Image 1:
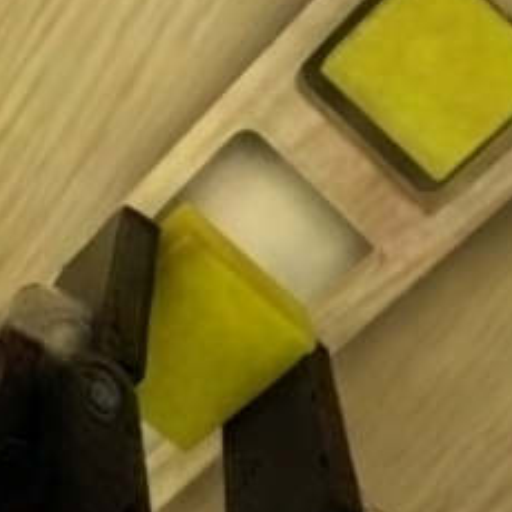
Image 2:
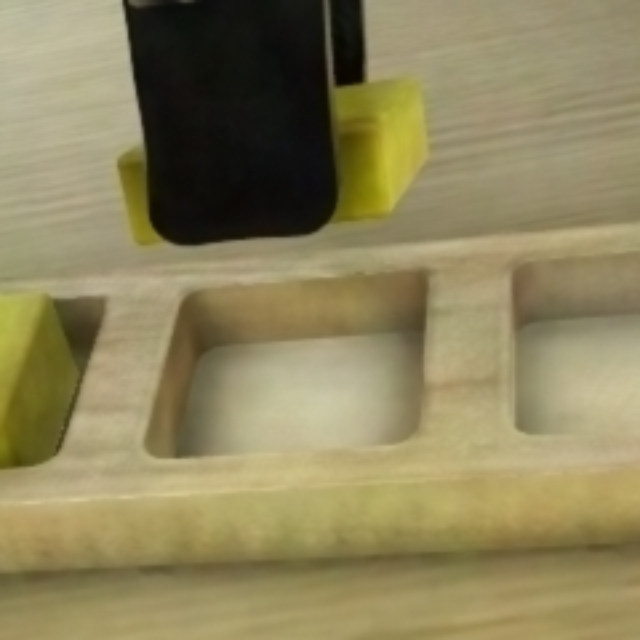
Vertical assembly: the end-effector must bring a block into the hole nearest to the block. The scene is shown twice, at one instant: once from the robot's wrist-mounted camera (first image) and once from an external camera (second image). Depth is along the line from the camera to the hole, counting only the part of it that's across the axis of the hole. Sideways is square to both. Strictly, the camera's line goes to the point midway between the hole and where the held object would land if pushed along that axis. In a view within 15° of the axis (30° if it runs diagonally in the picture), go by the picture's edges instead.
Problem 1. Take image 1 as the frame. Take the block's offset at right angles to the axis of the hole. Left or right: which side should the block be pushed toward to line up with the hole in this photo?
right

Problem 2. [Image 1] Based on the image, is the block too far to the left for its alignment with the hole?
Yes

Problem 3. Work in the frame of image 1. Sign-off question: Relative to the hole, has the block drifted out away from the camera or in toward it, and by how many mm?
Out away from the camera, 3.7 mm

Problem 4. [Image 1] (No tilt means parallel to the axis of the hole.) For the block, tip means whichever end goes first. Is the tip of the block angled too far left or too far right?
Too far left

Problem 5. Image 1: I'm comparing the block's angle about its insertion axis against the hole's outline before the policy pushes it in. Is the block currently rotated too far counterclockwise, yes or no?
No.

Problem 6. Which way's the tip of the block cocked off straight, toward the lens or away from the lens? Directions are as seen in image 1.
Toward

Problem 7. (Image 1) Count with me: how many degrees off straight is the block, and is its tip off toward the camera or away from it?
4 degrees, toward the camera.

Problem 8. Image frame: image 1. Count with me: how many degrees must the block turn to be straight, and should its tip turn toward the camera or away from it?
4 degrees, away from the camera.
